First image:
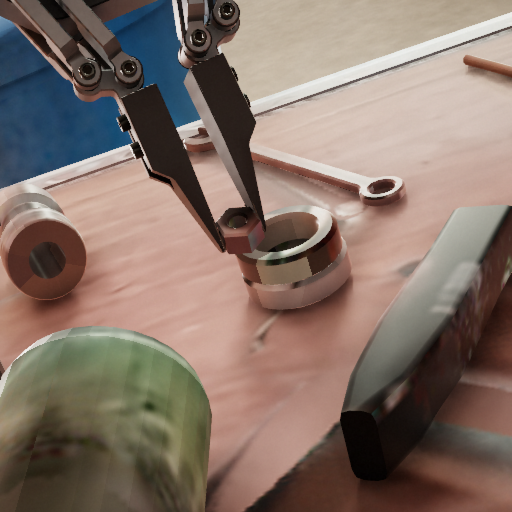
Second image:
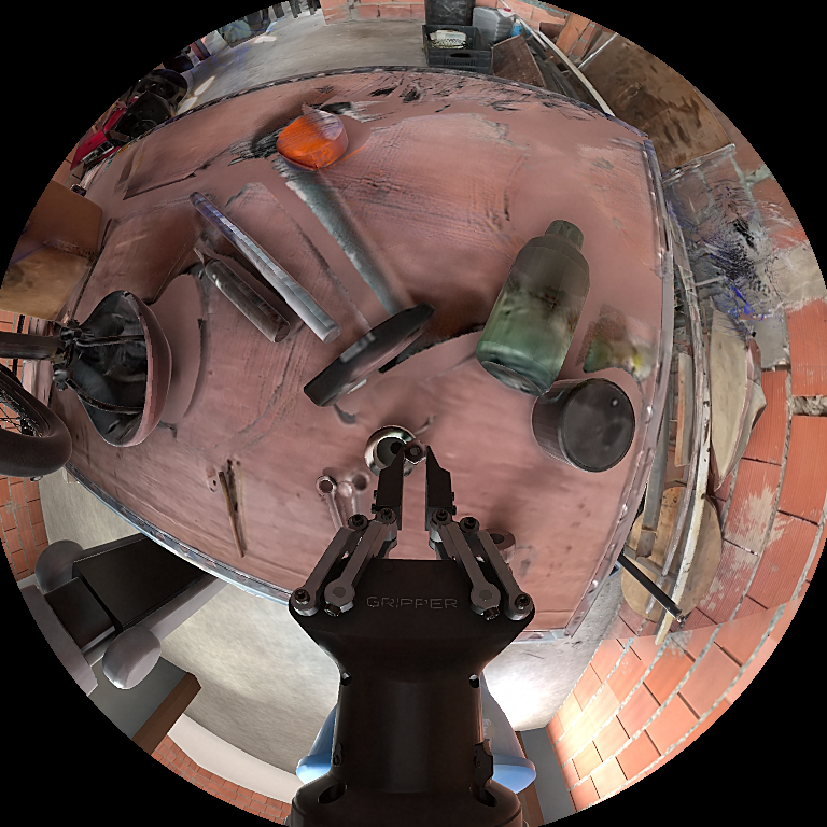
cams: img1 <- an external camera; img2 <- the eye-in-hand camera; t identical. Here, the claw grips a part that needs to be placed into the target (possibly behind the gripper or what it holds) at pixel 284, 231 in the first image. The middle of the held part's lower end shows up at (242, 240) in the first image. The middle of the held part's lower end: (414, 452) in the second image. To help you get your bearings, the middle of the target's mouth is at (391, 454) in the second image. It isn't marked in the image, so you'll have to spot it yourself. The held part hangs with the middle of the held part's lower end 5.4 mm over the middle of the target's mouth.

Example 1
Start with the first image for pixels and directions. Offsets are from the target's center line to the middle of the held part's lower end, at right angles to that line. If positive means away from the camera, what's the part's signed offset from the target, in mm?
-6.7 mm
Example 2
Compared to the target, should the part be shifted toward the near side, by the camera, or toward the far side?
Toward the far side, 6.7 mm.
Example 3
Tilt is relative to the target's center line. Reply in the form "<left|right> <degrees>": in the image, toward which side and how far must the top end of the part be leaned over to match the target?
left 3
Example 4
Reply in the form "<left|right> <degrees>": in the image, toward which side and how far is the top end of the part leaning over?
right 3
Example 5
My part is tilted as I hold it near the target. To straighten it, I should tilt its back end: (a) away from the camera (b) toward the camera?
a
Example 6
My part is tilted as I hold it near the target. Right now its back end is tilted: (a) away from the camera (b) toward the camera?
b
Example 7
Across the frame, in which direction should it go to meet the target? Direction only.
right
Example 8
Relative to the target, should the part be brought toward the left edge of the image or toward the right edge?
It should be brought toward the right edge.
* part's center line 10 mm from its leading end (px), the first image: (237, 220)
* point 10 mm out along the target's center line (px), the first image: (276, 207)
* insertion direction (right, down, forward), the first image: [0.26, 0.82, 0.50]
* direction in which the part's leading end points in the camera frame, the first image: [0.17, 0.67, 0.72]
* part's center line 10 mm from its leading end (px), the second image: (415, 450)
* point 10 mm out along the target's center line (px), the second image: (389, 457)
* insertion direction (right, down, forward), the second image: [0.03, -0.05, 1.00]
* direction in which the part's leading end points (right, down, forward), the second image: [0.00, 0.24, 0.97]
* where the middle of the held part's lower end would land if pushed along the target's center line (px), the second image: (415, 450)
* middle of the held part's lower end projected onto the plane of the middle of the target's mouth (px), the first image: (246, 253)
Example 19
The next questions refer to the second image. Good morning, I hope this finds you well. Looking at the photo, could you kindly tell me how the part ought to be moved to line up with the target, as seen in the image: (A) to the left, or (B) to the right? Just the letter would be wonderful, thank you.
A
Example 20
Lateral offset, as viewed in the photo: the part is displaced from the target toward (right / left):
Right
